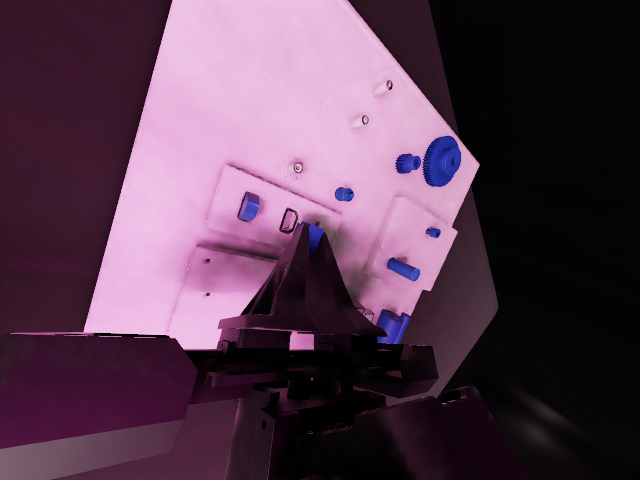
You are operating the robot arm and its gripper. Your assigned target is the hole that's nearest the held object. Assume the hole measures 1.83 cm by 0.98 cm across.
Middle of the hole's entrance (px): [289, 221]
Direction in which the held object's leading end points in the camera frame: [-0.48, -0.22, 0.85]
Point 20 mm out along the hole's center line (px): [297, 226]
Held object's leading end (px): [298, 233]
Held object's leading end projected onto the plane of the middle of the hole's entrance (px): [290, 228]
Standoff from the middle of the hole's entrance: 19.4 mm
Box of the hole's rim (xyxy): [281, 211, 296, 231]

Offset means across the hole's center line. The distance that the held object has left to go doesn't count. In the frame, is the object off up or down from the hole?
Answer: down

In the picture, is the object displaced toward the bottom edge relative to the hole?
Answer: Yes

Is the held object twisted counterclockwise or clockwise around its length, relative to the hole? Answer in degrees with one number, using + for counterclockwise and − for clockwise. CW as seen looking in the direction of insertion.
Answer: -2.5

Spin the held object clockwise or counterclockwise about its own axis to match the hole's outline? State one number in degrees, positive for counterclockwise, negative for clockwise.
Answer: +2.5
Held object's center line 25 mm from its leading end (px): [311, 239]
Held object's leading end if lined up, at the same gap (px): [296, 225]

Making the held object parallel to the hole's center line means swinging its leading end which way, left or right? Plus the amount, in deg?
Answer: Right, 1.6°
